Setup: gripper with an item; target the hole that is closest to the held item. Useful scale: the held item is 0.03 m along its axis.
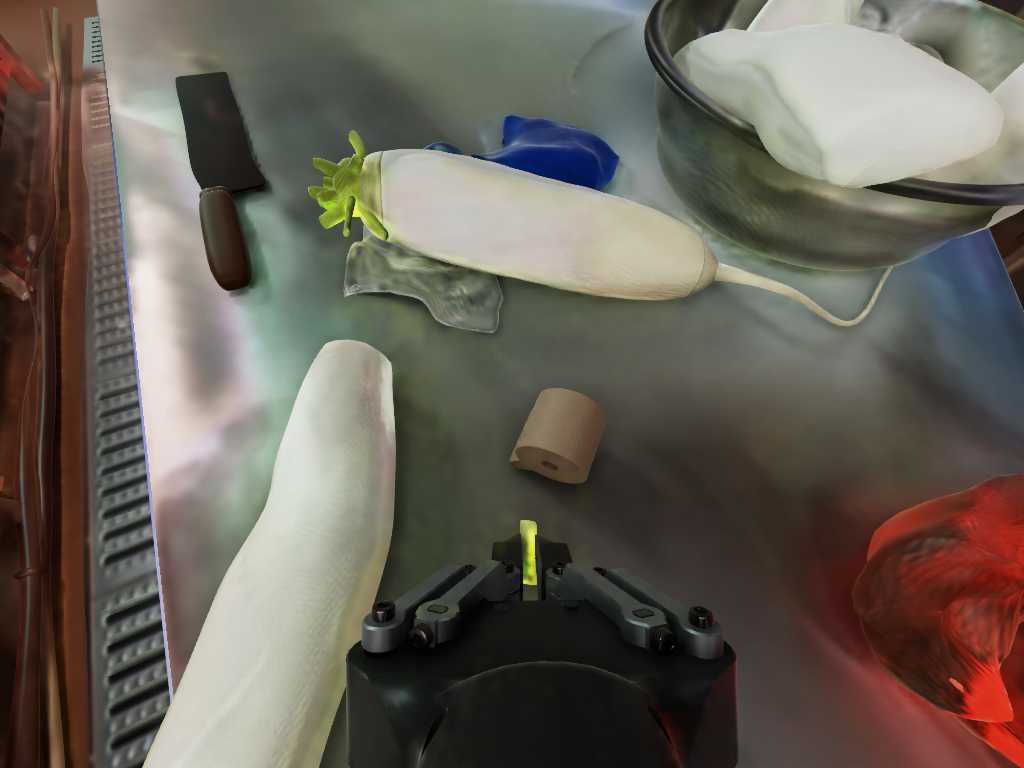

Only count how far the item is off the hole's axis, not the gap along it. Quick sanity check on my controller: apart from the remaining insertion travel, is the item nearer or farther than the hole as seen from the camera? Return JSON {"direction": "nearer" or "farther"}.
{"direction": "nearer"}

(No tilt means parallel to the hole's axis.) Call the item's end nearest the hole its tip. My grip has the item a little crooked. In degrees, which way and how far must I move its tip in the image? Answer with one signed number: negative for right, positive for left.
-22°

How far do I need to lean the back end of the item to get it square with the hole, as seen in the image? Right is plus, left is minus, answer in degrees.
-22°
